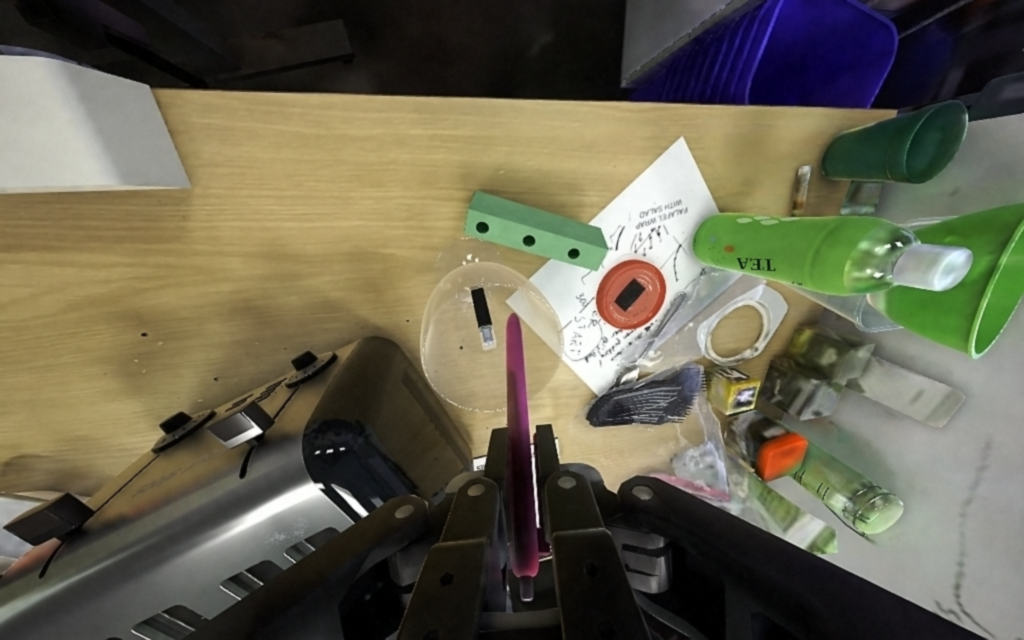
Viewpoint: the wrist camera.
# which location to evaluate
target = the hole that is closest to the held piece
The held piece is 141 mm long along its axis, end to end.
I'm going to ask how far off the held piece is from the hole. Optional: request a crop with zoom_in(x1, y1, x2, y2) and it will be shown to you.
zoom_in(430, 230, 590, 390)
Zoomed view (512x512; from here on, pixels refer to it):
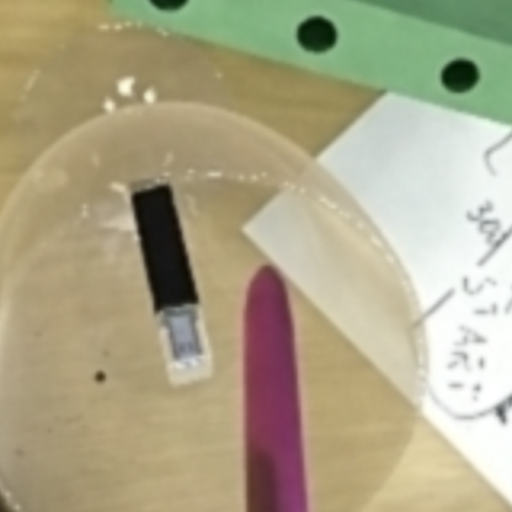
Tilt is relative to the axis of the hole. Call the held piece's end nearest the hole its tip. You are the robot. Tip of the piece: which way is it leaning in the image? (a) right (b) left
b
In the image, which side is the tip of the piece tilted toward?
Left
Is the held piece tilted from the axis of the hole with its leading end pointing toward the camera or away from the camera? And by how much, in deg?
Away, 1°
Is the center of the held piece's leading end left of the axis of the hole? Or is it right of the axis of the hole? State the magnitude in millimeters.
Left, 8.5 mm
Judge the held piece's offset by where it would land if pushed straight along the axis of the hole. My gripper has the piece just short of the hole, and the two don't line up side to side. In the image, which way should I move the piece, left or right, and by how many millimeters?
Right, 8.5 mm
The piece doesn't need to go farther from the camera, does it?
No, it doesn't.
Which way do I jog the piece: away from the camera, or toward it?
toward
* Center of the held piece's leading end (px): [266, 267]
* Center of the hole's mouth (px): [316, 35]
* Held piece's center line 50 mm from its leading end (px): [275, 453]
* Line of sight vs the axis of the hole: 26°
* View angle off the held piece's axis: 39°
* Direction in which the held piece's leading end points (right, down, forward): [-0.03, -0.65, 0.76]
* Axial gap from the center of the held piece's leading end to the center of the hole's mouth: 101.0 mm
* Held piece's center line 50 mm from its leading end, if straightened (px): [250, 455]
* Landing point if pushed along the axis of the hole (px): [286, 44]
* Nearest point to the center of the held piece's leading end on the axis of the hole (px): [308, 258]
